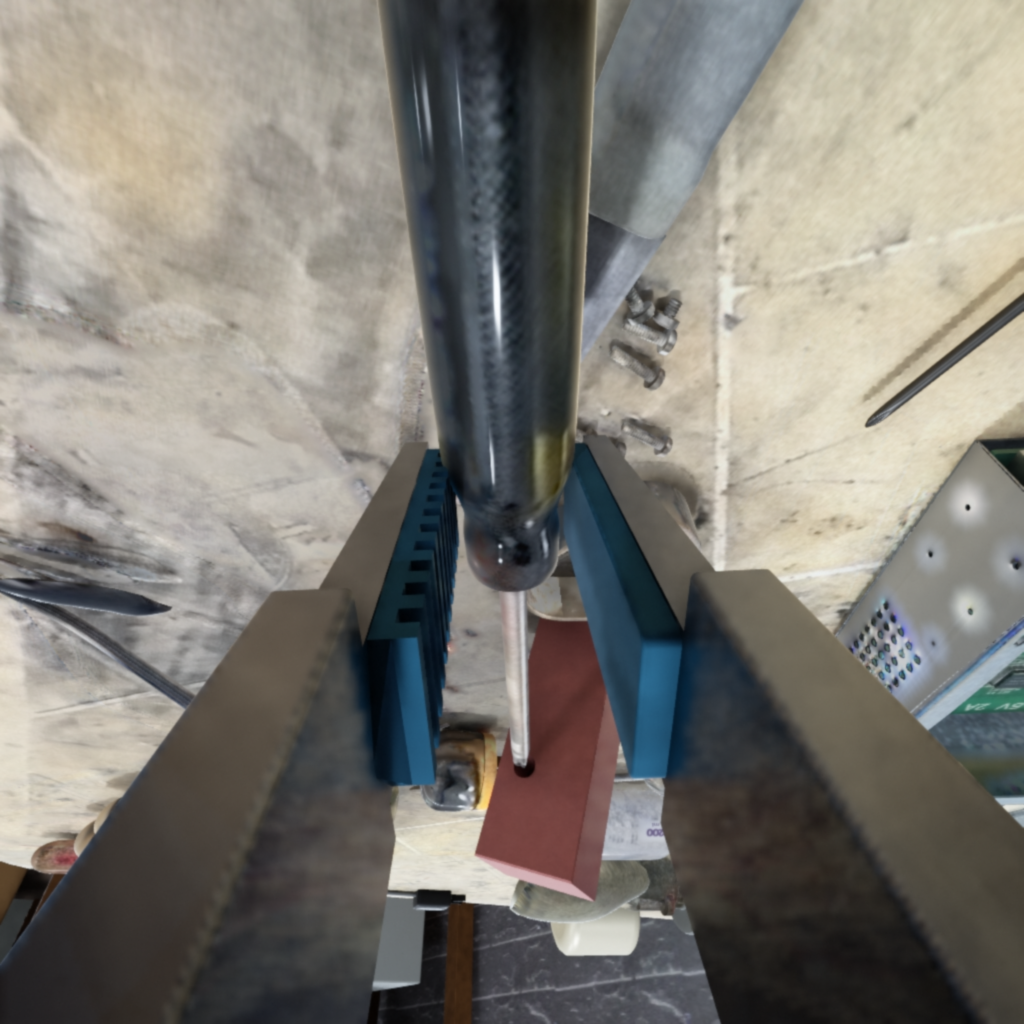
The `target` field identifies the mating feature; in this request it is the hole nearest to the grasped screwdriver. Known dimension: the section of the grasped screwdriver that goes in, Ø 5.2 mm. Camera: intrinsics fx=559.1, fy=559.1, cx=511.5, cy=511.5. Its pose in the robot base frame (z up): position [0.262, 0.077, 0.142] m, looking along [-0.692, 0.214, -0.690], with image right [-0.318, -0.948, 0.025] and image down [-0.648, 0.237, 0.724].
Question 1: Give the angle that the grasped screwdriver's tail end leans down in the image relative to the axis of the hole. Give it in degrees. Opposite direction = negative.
-1
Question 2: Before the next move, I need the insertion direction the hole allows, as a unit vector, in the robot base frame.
[-1.00, 0.00, 0.00]
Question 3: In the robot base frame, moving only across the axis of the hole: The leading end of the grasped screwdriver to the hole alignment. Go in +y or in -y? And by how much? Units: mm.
0 mm
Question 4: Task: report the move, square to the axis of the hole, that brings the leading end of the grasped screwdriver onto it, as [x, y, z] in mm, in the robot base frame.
[0.0, -0.3, -0.3]
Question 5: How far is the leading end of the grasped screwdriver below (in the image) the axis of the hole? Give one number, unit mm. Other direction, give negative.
0
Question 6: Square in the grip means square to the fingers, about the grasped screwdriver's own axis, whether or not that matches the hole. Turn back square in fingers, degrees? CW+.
-18°
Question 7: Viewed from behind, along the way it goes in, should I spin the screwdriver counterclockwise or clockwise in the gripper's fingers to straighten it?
counterclockwise
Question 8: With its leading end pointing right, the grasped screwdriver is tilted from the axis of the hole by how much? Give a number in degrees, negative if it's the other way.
-17
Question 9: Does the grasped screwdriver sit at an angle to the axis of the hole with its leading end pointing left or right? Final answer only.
left
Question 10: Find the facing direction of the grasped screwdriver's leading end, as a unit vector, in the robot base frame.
[-0.96, 0.29, 0.00]
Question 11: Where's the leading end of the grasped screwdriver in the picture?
(521, 764)
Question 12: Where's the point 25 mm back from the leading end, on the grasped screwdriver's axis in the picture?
(520, 730)
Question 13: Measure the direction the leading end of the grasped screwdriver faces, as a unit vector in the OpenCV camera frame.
[0.03, 0.69, 0.72]
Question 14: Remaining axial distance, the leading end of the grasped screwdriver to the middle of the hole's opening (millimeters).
2 mm
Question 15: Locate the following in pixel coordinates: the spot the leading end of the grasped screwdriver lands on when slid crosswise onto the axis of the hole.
(522, 763)
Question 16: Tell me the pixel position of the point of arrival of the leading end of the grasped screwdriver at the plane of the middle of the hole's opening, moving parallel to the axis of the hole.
(523, 766)
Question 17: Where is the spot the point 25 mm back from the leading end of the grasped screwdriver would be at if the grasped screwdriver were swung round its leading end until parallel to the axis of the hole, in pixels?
(493, 733)
